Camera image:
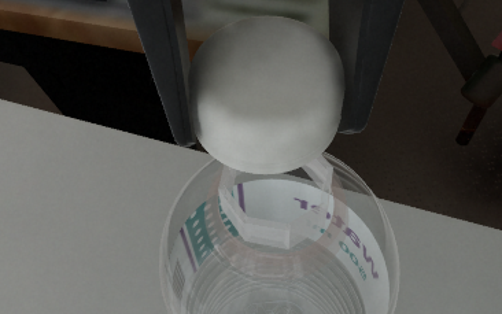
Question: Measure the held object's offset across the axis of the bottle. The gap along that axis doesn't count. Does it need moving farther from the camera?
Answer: No.
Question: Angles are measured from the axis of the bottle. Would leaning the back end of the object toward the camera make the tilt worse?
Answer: Yes
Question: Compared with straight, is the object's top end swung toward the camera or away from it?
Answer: The top end is swung toward the camera.
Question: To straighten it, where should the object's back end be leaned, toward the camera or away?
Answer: It should be leaned away from the camera.
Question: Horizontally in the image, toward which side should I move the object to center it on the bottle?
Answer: The right.
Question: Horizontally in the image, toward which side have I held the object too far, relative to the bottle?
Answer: The left.
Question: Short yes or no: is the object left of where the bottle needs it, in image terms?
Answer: Yes
